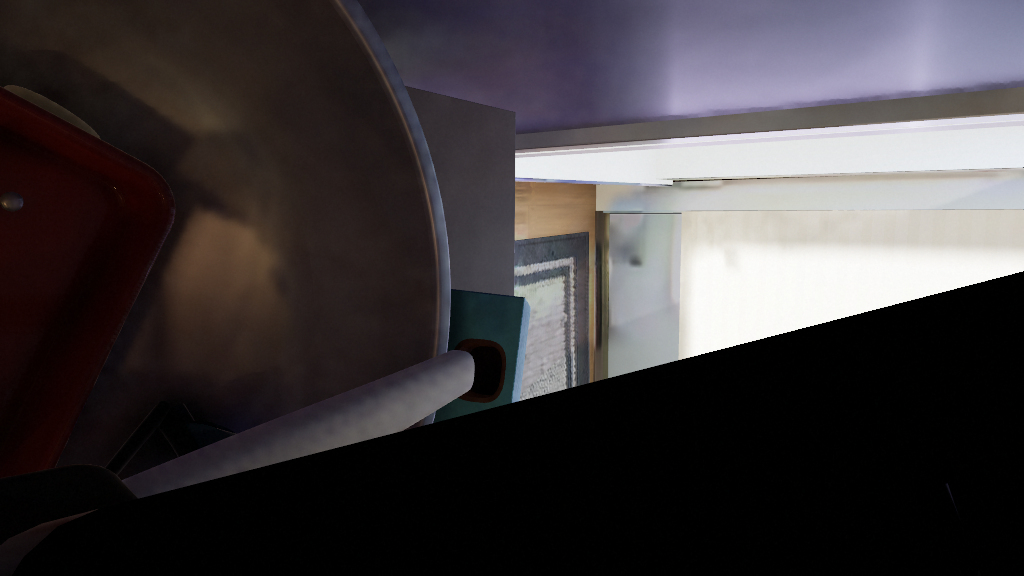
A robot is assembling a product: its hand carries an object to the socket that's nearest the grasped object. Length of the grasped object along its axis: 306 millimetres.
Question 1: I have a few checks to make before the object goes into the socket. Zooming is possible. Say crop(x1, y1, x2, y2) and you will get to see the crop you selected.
crop(380, 320, 520, 460)
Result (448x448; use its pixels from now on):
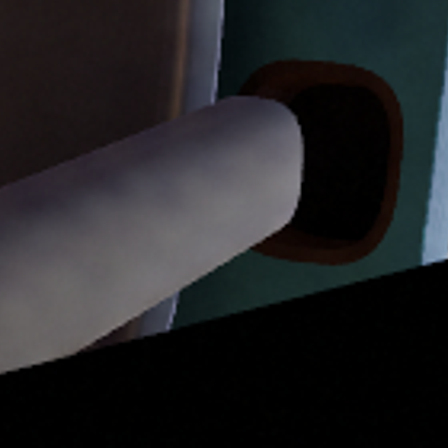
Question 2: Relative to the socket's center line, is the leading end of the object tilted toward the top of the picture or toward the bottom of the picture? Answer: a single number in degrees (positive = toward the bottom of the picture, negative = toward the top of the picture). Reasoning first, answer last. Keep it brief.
Leading end at (257, 161)
30 mm back along its center line: (76, 244)
If it were straight, that would be at (178, 159)
The difference has a component of 85.4 px toward the bottom of the picture
At about 14.95 px/mm, that's 85.4 / 14.95 = 5.7 mm
Its tail end leans asin(5.7 / 30) = 11° that way, so its leading end points toward the top of the picture
Answer: -11
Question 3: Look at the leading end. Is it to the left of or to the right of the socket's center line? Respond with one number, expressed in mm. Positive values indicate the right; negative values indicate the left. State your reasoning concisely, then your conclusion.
Leading end at (257, 161), socket at (312, 161)
Gap along the axis ≈ 30.5 mm
Pushed straight in, it lands at (312, 162)
Its miss has a component of 0.3 px to the left
Scale that way ≈ 10.04 px/mm
Offset = 0.3 / 10.04 = 0.0 mm
Answer: 0.0
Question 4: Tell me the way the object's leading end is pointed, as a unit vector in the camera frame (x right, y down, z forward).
[0.33, -0.06, 0.94]
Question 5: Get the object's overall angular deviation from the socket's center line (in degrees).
18°
